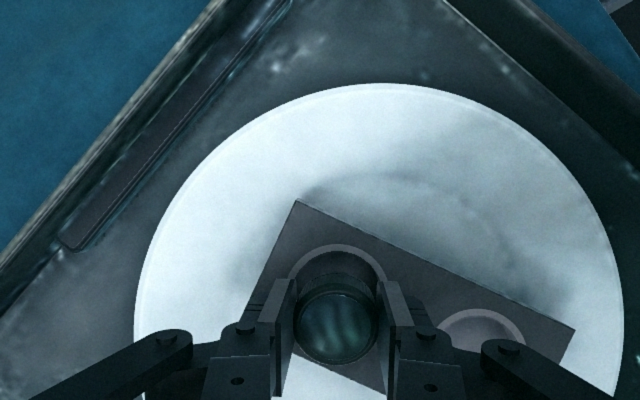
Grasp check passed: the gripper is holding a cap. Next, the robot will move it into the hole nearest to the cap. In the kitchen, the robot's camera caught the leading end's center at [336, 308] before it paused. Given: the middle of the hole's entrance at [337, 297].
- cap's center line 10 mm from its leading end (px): [335, 320]
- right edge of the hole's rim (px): [383, 296]
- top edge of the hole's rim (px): [337, 251]
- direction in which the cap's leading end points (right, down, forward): [0.05, -0.17, 0.98]
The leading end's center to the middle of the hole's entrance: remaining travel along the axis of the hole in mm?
Can't tell exactly when looking along the axis: roughly 0 to 16 mm. A look from the side would help.
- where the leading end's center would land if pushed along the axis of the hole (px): [335, 305]
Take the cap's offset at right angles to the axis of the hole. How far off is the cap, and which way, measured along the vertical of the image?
3 mm toward the bottom
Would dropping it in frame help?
No
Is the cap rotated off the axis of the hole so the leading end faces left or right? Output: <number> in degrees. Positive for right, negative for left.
+4
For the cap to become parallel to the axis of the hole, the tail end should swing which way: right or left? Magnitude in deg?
4° right
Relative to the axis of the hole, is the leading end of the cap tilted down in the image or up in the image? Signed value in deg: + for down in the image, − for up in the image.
-8
